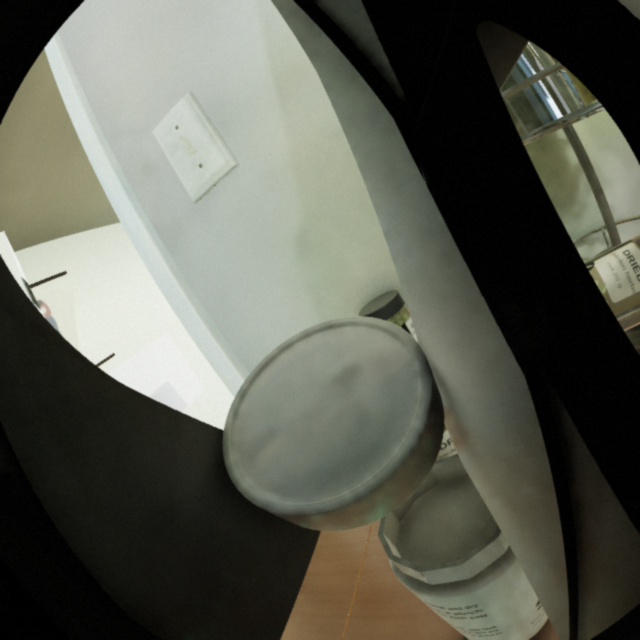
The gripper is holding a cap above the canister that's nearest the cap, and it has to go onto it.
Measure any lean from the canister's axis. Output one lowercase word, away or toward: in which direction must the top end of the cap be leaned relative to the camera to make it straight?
away
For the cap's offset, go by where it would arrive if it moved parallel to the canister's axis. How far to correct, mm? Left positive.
-8.8 mm
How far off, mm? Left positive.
8.8 mm
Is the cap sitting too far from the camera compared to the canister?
Yes
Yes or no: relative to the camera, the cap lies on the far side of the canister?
Yes
